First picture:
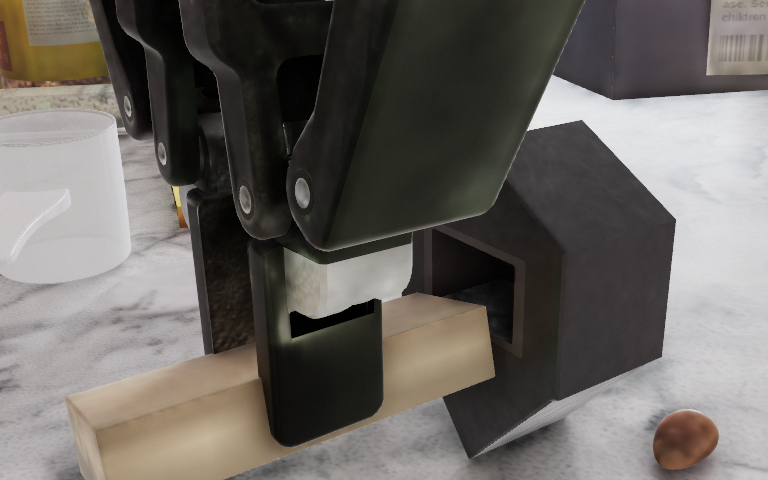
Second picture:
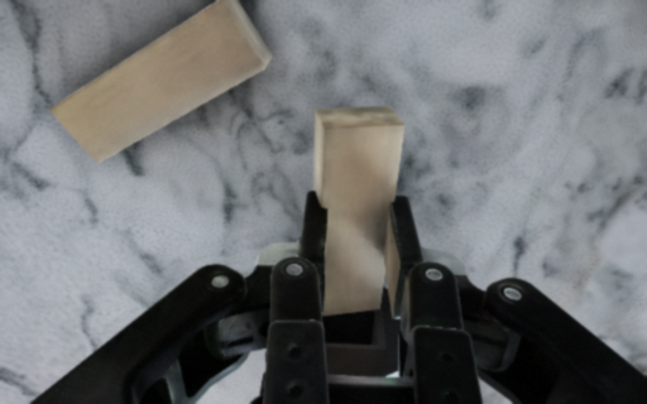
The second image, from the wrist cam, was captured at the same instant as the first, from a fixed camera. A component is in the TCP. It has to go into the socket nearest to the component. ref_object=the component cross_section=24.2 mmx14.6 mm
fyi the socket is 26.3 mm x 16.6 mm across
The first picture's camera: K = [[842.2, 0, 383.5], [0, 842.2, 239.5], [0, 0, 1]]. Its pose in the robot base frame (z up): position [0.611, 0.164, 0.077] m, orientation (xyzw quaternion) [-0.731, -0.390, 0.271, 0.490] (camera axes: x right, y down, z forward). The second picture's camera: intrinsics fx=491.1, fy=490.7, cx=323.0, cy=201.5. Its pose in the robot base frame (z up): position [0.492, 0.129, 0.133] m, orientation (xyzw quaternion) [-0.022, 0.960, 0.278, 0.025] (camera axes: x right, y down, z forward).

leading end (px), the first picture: x=454, y=332
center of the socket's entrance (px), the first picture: x=470, y=283
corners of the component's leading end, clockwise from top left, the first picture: x=417, y=291, x=486, y=305, x=496, y=377, x=426, y=355
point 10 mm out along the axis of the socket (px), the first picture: x=430, y=296
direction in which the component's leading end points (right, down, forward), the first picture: [0.84, -0.21, 0.50]
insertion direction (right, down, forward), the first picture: [0.84, -0.22, 0.51]
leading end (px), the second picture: x=344, y=299
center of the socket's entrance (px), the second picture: x=340, y=325
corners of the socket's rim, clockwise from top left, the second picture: x=306, y=307, x=375, y=311, x=377, y=345, x=303, y=341
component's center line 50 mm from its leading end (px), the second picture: x=353, y=187
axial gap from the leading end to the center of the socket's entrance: 2.9 mm
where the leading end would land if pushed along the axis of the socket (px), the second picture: x=344, y=305
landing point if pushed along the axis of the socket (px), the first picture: x=465, y=328
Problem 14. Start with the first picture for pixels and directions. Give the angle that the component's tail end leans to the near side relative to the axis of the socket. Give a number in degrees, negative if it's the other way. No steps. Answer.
0
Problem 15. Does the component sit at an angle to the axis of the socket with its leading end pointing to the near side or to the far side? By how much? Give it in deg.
0°
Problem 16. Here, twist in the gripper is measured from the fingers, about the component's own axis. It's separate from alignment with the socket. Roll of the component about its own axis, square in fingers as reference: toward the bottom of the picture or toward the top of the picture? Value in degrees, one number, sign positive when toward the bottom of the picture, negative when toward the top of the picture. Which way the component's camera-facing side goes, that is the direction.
-13
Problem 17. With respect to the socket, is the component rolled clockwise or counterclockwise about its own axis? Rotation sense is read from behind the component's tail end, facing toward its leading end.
counterclockwise
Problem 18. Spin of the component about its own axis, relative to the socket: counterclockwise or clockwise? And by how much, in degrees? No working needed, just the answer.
counterclockwise, 14°
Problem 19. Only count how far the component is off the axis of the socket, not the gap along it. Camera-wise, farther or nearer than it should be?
Farther
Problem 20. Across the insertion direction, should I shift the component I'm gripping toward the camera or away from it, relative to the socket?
I should shift it toward the camera.
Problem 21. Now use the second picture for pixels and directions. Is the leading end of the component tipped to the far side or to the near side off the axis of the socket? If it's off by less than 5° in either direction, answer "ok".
ok
